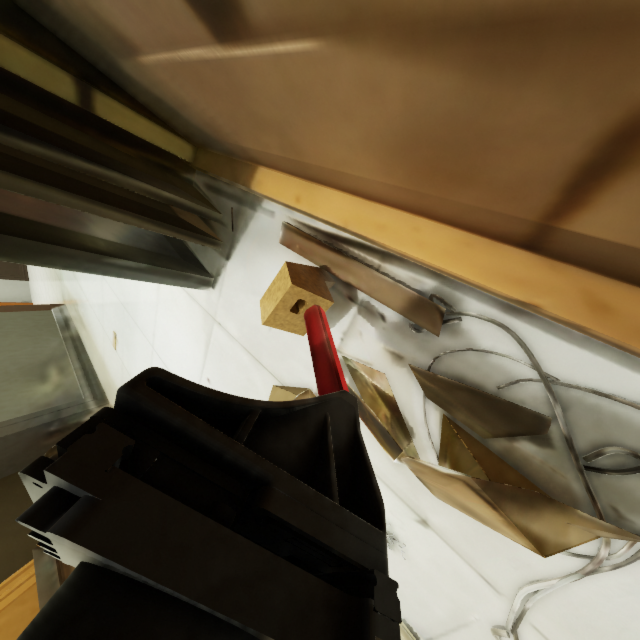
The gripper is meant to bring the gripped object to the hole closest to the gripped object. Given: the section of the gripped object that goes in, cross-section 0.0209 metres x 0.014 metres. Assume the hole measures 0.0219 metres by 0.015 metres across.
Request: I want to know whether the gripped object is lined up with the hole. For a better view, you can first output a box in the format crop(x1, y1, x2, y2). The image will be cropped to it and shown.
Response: crop(260, 270, 390, 400)
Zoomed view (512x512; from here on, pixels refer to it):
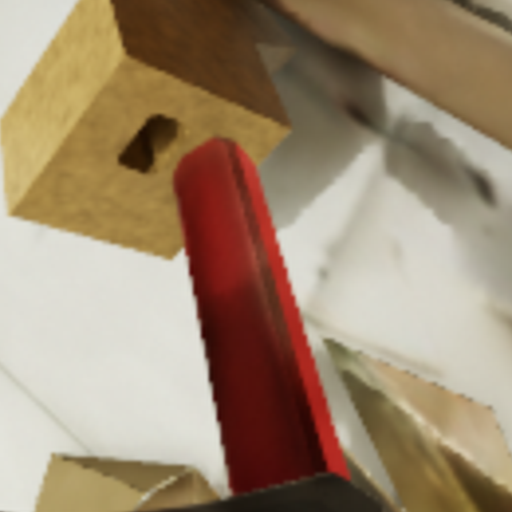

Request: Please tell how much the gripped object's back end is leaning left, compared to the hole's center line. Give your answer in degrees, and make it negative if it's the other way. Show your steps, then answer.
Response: Leading end at (209, 156)
50 mm back along its center line: (242, 297)
If it were straight, that would be at (258, 301)
The difference has a component of 14.8 px left
At about 4.27 px/mm, that's 14.8 / 4.27 = 3.5 mm
Its back end leans asin(3.5 / 50) = 4° that way, so its leading end points right
Answer: 4

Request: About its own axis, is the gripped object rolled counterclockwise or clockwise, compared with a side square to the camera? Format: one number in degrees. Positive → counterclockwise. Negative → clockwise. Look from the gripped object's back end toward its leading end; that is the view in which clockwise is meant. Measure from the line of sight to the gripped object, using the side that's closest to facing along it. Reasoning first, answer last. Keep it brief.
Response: Across its leading end, its midline runs from (188, 169) to (231, 143)
Square to the camera, that would run from (184, 162) to (235, 151)
So it's rolled about 24° counterclockwise
Answer: 24

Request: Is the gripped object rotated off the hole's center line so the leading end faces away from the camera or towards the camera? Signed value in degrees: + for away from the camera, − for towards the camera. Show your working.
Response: If it were straight, the gripped object would be seen about 46° from end-on
It's seen about 42° from end-on
Its back end leans 46 - 42 = 4° towards the camera, so its leading end points away from the camera
Answer: 4

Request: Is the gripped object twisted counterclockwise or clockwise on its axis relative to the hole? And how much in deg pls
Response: 20° clockwise

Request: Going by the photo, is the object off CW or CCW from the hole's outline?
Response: It's off 20° CW.

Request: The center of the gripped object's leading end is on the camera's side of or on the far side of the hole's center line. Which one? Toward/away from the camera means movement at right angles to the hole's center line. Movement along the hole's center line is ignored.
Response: camera's side

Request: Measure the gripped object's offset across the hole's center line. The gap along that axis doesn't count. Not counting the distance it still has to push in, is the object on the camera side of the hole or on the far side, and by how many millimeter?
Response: On the camera side, 5.2 mm.

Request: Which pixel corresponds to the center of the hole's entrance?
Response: (154, 145)

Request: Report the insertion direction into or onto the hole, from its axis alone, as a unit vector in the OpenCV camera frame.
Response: [-0.25, -0.71, 0.65]

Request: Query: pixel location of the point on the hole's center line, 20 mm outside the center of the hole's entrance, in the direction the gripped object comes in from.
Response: (167, 194)

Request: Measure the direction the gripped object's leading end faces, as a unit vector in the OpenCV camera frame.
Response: [-0.17, -0.69, 0.70]

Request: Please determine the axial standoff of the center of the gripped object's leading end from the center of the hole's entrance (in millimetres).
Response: 16.1

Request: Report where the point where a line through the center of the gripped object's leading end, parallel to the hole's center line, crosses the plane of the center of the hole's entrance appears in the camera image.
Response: (197, 119)
